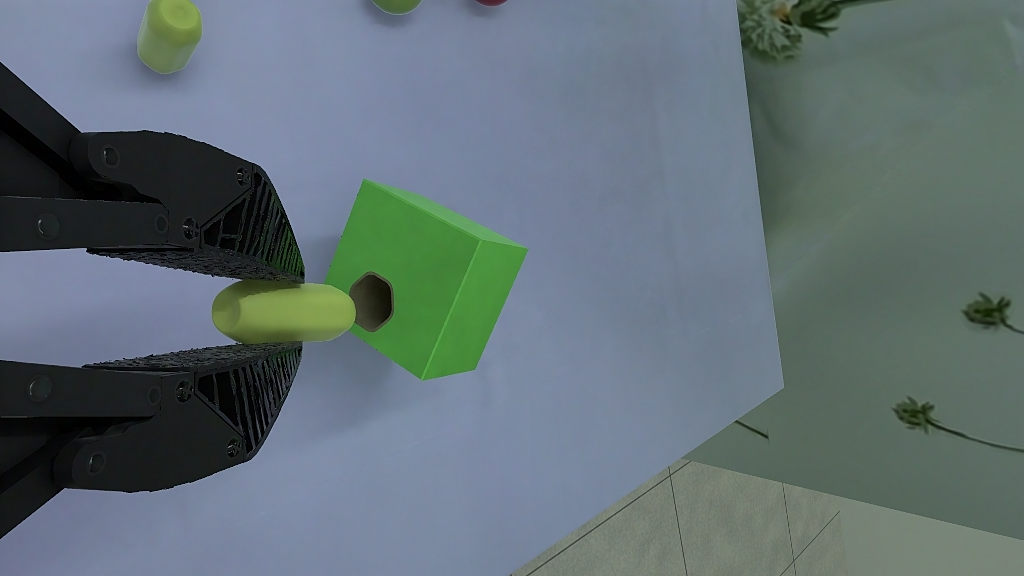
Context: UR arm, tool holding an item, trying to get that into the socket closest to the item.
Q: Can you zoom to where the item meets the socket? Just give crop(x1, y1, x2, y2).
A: crop(170, 190, 490, 510)
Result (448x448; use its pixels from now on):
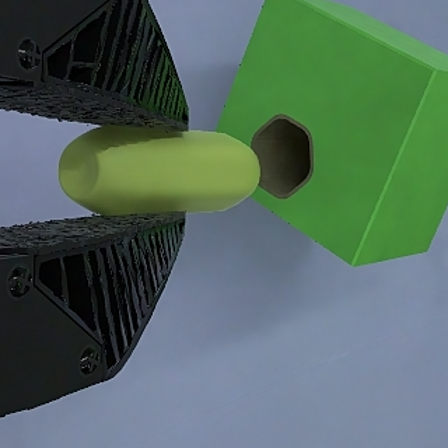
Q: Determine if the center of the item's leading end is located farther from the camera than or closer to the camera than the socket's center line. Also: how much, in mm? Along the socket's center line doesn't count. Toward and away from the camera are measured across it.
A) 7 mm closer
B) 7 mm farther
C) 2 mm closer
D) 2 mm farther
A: A
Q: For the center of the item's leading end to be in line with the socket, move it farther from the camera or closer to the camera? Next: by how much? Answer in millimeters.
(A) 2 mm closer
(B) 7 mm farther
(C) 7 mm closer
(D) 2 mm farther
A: B
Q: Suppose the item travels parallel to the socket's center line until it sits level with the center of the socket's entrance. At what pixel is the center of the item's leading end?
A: (300, 170)
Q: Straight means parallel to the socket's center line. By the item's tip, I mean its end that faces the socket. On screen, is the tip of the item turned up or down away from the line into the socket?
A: down
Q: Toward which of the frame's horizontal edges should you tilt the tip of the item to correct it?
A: Toward the top edge
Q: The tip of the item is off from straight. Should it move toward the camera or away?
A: toward
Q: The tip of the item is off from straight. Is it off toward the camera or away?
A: away
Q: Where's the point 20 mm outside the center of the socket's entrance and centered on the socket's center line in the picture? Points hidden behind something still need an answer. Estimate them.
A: (234, 156)
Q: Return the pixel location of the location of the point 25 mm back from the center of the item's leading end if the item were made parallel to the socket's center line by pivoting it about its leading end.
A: (169, 173)
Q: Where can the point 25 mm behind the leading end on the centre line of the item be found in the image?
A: (173, 171)
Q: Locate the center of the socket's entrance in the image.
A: (281, 156)
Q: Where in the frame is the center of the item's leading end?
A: (241, 172)
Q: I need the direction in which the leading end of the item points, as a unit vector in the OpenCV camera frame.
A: [0.40, 0.05, 0.92]
